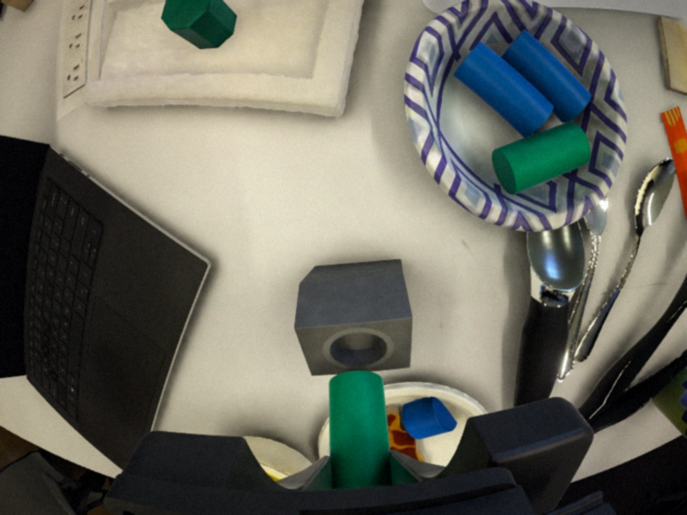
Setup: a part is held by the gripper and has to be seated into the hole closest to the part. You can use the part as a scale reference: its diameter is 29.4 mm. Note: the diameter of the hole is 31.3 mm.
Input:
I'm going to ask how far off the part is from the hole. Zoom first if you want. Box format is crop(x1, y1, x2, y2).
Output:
crop(250, 260, 500, 510)
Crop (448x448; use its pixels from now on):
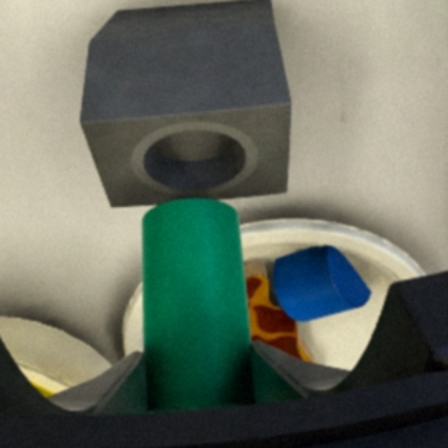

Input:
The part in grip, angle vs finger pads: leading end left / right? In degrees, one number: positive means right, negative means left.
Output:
+2

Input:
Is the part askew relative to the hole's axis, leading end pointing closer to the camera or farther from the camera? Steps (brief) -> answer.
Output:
If it were straight, the part would be seen about 60° from end-on
It's seen about 64° from end-on
Its back end leans 64 - 60 = 4° farther from the camera, so its leading end points closer to the camera
Answer: closer

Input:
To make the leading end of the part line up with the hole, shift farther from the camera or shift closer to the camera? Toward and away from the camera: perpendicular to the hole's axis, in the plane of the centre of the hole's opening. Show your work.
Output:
Leading end at (190, 219), hole at (194, 161)
Gap along the axis ≈ 13.9 mm
Pushed straight in, it lands at (188, 181)
Its miss has a component of 19.7 px farther from the camera
Scale that way ≈ 1.82 px/mm
Offset = 19.7 / 1.82 = 10.8 mm
Answer: closer
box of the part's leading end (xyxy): [141, 197, 238, 238]
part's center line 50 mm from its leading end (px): (199, 380)
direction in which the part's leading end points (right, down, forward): [-0.03, -0.69, 0.73]
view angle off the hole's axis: 54 degrees
